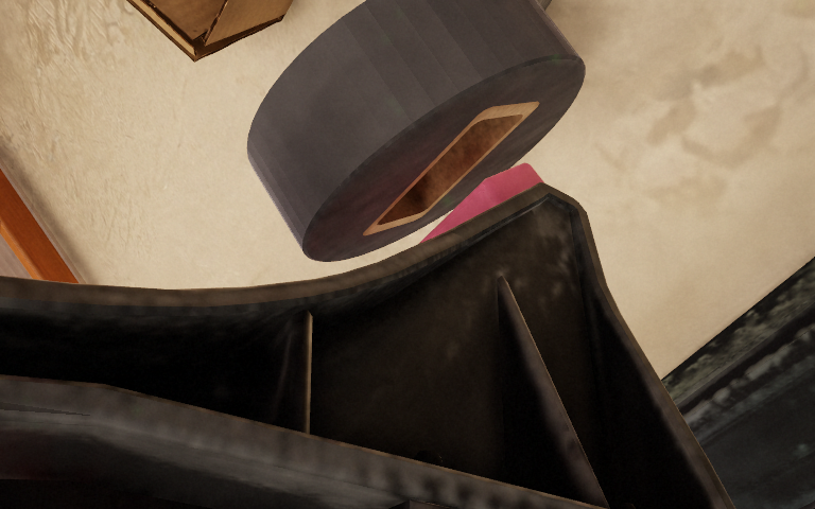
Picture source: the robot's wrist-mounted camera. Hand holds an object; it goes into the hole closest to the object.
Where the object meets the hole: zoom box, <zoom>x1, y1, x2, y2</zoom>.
<zoom>280, 10, 580, 310</zoom>
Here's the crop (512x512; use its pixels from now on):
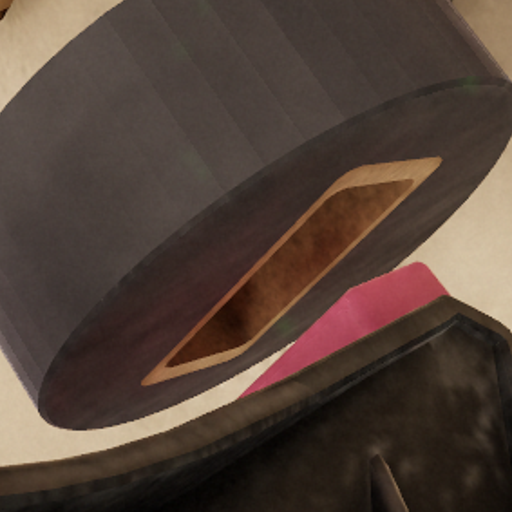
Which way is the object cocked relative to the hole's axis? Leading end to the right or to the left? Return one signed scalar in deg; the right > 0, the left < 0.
-2.5
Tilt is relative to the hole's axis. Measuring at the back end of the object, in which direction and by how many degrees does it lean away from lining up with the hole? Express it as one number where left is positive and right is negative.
-2.5°
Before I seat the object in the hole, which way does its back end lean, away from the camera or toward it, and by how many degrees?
Away from the camera, by 2.5 degrees.
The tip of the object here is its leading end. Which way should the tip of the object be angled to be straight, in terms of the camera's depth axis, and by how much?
Away from the camera, 2.5°
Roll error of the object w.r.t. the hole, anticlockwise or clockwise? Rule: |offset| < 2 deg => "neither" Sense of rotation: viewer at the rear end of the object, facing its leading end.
anticlockwise
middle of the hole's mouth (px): (284, 277)
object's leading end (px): (298, 355)
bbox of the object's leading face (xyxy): [181, 253, 426, 447]
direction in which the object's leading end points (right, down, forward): [-0.57, -0.80, 0.16]
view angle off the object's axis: 80.8 deg
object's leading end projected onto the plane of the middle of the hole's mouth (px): (258, 294)
